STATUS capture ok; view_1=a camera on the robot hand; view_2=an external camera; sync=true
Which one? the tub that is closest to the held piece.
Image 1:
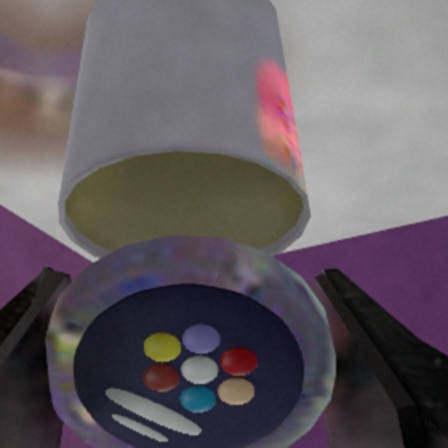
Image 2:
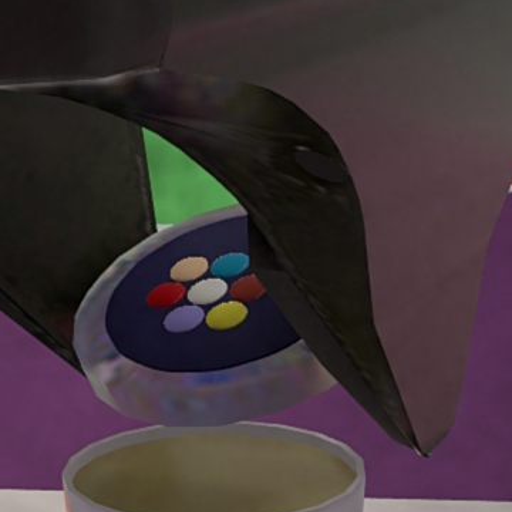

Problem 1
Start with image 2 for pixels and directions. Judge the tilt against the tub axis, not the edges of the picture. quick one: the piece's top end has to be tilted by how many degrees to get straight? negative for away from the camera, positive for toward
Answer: -23°
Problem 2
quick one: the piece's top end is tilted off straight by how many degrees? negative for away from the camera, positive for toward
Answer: +23°
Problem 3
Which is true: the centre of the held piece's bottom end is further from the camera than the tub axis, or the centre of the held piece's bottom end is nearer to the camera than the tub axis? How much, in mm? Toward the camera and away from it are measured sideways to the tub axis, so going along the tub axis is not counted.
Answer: 7.5 mm further
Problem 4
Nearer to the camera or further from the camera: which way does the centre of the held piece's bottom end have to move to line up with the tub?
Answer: nearer
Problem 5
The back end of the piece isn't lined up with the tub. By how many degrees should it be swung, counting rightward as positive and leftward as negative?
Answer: +14°
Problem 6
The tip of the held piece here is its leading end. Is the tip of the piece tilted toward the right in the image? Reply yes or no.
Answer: yes
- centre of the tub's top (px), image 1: [183, 219]
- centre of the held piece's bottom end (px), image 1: [188, 352]
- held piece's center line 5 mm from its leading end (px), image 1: [188, 374]
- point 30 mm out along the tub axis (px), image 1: [184, 393]
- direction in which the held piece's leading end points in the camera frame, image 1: [0.03, -0.46, 0.89]
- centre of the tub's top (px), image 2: [212, 466]
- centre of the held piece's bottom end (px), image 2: [236, 316]
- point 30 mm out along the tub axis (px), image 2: [206, 264]
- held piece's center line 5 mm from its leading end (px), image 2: [228, 289]
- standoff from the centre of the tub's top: 20.6 mm
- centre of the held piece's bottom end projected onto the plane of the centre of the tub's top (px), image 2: [239, 449]
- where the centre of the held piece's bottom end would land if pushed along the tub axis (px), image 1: [187, 242]
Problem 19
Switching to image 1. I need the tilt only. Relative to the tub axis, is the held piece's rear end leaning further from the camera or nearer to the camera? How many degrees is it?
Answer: 26° nearer
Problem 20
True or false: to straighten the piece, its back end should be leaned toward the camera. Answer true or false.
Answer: false
